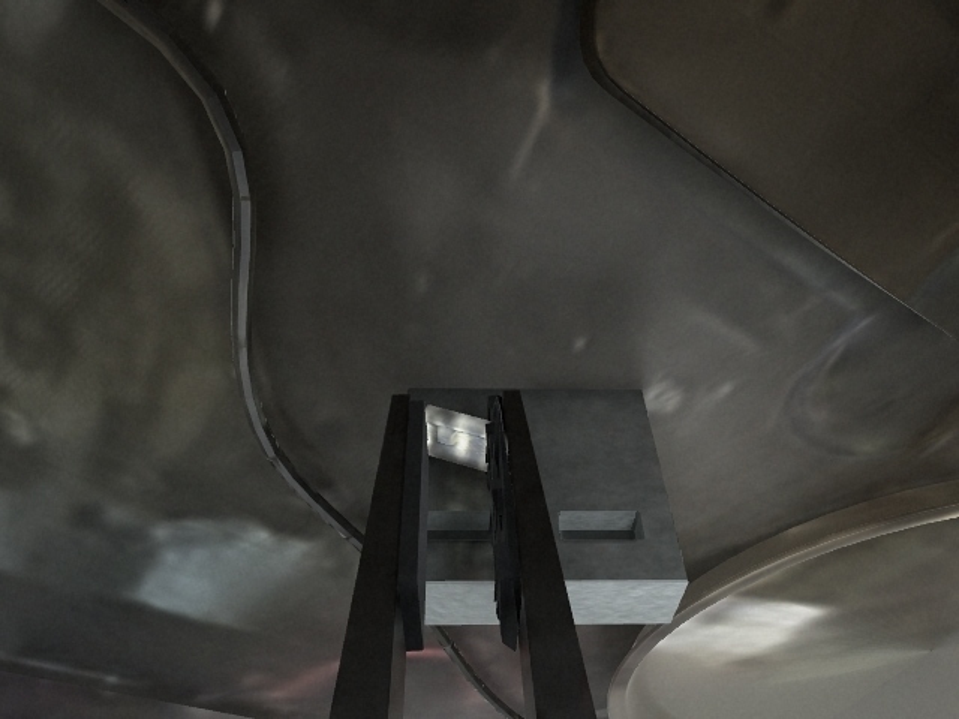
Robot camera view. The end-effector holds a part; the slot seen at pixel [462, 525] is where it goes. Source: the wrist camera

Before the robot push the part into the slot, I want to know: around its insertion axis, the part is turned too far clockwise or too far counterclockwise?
Too far clockwise

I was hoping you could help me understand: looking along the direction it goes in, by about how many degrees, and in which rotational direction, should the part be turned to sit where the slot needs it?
21° counterclockwise

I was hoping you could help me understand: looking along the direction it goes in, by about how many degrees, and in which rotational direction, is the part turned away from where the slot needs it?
21° clockwise

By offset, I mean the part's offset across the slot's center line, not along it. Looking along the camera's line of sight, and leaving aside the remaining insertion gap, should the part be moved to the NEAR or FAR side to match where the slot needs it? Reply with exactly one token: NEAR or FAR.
NEAR

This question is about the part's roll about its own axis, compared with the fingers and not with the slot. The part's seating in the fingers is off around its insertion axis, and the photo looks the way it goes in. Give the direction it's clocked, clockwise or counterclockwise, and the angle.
clockwise, 22°

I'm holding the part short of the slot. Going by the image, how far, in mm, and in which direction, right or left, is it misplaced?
0.8 mm, left

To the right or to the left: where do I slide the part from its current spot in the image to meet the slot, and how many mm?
To the right, 0.8 mm
